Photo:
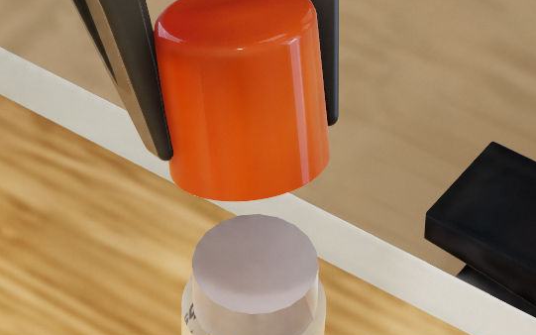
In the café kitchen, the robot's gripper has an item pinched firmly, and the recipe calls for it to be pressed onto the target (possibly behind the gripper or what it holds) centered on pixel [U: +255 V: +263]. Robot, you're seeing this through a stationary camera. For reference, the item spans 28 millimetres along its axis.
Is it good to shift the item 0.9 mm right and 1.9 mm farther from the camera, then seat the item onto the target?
No. That move goes the wrong way. Swing the item's upper end 7 degrees right and 22 degrees closer to the camera, pivoting on its leading end. Shift the item 0.9 mm right and 1.9 mm closer to the camera. Then push it straight on.
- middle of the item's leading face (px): (250, 163)
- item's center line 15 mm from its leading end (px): (239, 82)
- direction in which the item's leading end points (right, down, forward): [0.08, 0.87, 0.49]
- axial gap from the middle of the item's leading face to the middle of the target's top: 24.8 mm
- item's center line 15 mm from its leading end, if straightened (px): (250, 103)
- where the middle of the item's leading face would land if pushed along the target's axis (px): (249, 254)
